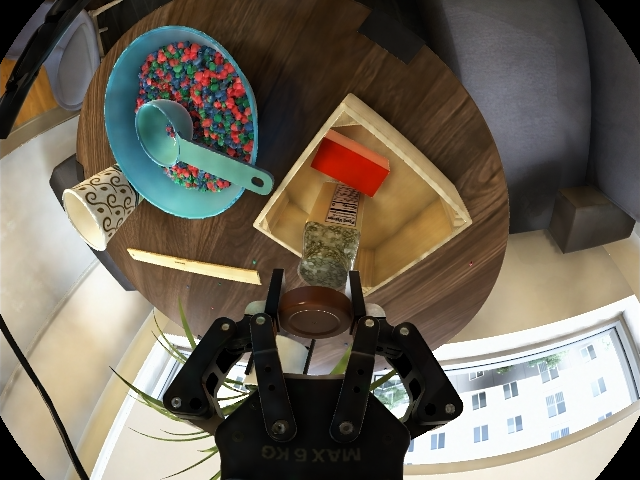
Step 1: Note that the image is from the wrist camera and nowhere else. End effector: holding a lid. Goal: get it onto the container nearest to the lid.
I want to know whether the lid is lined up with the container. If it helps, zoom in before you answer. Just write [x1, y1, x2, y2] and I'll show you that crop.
[270, 220, 390, 340]
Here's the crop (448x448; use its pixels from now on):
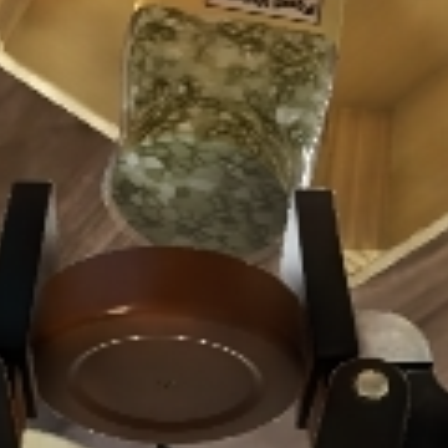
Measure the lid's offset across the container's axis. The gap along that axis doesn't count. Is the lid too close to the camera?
Yes.
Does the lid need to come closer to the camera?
No.
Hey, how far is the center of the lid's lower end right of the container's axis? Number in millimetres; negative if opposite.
0.4
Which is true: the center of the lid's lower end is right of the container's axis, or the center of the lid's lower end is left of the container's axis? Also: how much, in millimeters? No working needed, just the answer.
right, 0.4 mm
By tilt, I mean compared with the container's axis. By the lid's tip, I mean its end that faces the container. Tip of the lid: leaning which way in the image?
Left
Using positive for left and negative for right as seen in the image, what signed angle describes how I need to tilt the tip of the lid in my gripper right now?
-10°
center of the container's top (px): [197, 206]
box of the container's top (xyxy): [101, 135, 295, 269]
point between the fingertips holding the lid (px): [170, 214]
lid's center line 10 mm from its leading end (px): [165, 378]
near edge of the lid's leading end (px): [190, 243]
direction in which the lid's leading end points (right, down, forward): [0.03, -0.66, 0.75]
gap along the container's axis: 28.6 mm
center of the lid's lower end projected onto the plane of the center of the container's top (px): [201, 200]
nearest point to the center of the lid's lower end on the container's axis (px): [164, 331]
